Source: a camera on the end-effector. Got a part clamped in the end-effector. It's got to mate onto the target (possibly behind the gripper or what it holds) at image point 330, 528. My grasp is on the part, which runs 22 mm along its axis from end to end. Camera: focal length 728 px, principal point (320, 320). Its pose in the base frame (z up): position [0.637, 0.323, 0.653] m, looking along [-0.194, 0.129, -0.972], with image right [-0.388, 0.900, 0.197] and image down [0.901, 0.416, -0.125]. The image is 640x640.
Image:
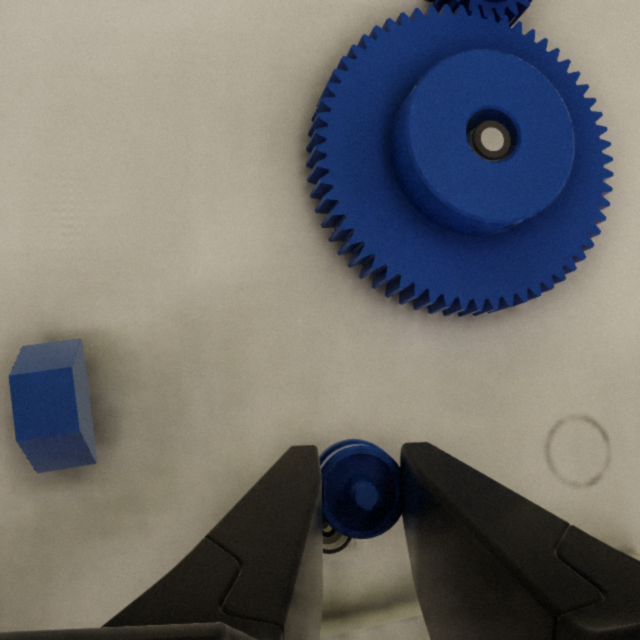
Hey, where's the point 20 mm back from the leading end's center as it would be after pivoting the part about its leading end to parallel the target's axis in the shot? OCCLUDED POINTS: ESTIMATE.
(387, 496)

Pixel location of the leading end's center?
(353, 483)

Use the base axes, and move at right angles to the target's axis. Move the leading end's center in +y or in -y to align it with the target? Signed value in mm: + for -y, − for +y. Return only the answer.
0.0

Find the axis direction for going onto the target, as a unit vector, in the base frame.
[0.00, 0.00, -1.00]

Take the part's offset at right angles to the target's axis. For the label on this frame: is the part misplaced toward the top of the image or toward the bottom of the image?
Top

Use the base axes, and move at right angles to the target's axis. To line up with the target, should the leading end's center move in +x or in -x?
+x

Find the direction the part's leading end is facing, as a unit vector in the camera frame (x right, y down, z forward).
[-0.04, 0.14, 0.99]

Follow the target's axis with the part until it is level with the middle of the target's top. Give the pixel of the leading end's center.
(349, 481)

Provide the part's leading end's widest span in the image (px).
90 px

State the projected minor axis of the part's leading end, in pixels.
87 px

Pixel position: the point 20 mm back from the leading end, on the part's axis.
(364, 495)

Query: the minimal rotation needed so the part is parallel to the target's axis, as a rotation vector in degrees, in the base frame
[-9, -3, 0]
